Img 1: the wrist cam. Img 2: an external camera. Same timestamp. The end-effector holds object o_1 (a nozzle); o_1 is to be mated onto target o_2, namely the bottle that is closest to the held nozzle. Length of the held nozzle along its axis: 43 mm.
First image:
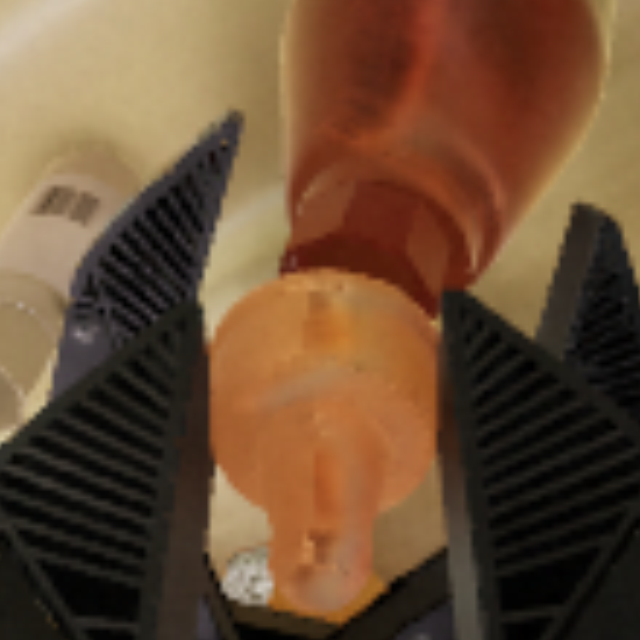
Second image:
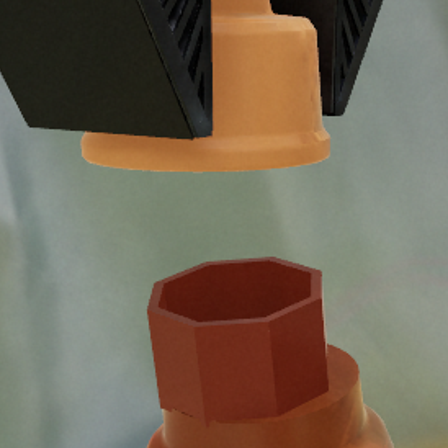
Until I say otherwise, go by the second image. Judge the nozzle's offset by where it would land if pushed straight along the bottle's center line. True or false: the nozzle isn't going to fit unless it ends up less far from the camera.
True
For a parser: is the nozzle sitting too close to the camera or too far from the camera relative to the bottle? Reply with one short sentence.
It is too far from the camera.
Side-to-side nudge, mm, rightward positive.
2 mm
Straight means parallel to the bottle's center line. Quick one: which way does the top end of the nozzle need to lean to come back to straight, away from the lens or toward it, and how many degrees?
Toward the lens, 10°
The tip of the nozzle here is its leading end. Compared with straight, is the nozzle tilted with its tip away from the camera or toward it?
It's tilted with its tip toward the camera.
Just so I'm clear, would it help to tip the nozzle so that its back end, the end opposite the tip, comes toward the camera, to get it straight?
Yes
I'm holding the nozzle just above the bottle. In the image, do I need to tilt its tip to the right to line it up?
Yes
